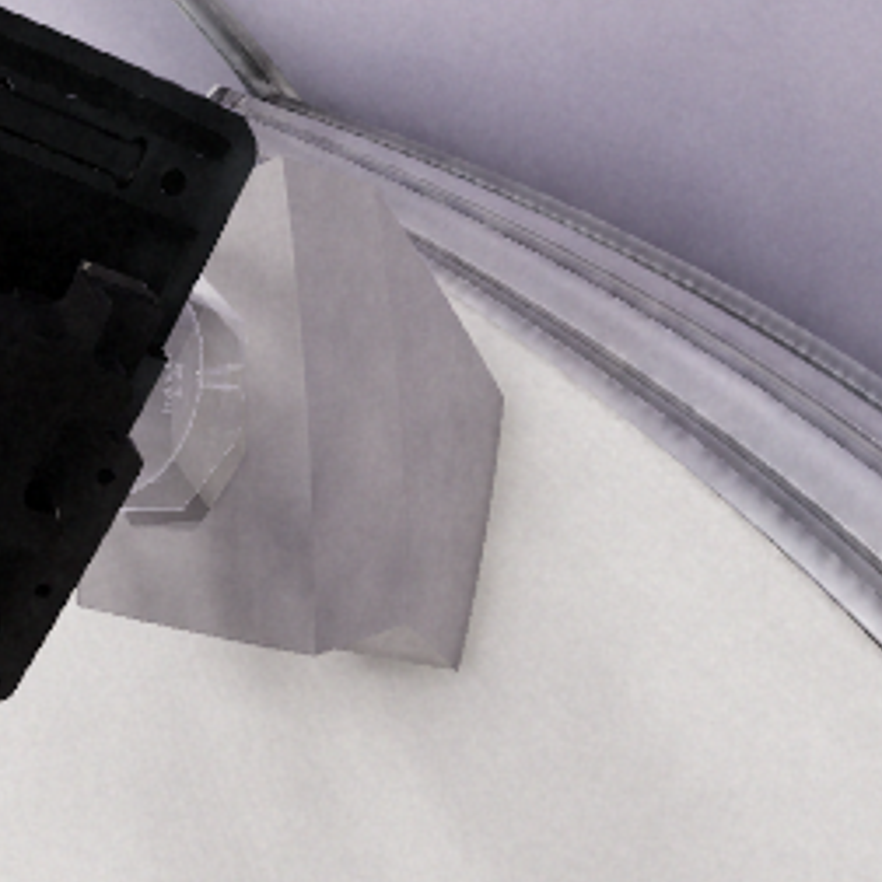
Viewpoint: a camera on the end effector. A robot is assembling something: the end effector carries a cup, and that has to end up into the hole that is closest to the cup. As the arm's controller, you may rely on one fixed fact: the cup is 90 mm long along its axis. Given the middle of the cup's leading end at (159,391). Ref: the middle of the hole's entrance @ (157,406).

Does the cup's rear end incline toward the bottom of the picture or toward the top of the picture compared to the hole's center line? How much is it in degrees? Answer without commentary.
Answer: up, 8.8°
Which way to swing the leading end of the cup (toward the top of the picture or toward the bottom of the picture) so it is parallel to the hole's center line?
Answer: up
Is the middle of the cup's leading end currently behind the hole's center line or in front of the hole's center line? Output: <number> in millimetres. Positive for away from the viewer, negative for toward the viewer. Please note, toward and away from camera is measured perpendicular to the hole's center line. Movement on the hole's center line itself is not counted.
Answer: -18.8
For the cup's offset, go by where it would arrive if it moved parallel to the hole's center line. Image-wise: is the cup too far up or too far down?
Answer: Too far up
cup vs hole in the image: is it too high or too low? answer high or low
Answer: high
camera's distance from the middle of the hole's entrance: 22.4 cm
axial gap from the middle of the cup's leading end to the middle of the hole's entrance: 14.2 mm
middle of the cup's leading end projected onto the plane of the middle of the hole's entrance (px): (200,392)
